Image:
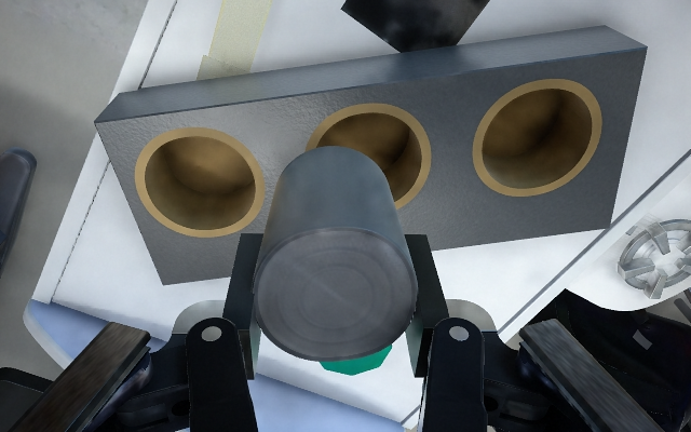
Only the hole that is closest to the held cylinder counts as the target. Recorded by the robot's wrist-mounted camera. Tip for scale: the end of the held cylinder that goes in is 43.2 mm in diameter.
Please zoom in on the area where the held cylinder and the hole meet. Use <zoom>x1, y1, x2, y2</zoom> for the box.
<zoom>130, 0, 510, 380</zoom>
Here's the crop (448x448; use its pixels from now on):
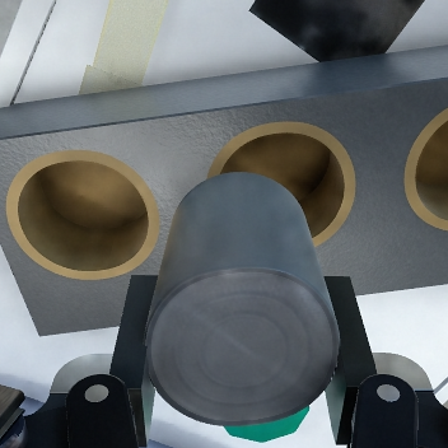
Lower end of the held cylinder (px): (239, 236)
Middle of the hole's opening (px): (280, 193)
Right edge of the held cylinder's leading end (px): (307, 227)
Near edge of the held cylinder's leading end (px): (229, 171)
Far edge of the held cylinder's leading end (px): (248, 294)
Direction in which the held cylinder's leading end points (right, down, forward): [-0.03, -0.45, 0.89]
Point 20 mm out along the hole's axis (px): (286, 222)
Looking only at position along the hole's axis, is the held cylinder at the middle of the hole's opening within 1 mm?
No
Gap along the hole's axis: 23 mm
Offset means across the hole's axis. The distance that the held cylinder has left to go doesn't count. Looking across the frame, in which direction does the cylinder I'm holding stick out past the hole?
To the left.
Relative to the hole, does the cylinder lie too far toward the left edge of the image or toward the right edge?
It lies too far toward the left edge.
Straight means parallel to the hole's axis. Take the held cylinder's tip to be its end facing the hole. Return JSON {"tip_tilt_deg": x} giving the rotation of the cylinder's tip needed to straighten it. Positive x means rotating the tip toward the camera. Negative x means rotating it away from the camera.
{"tip_tilt_deg": 7}
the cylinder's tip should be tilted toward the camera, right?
yes
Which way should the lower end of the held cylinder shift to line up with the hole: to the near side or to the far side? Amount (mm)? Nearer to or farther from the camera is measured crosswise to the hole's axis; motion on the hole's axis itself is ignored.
1 mm to the near side
